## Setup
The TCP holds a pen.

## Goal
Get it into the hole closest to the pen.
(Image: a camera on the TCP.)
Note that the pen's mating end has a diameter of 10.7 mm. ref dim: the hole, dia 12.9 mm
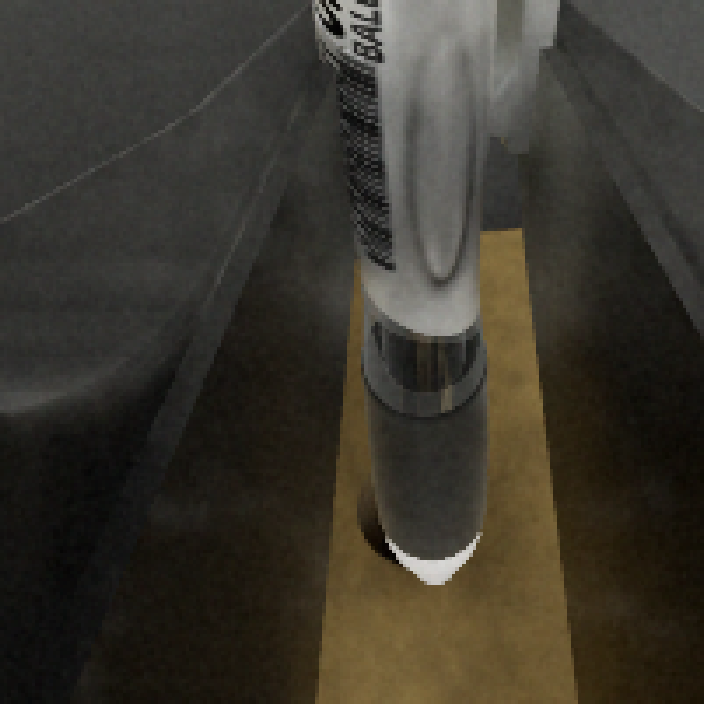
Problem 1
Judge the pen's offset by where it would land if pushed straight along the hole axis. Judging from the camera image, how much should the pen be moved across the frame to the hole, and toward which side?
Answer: 1.2 mm toward the left
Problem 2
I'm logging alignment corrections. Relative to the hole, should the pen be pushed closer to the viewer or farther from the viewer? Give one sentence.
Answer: It should be pushed farther from the viewer.
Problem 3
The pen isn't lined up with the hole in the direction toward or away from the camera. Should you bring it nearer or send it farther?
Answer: Farther
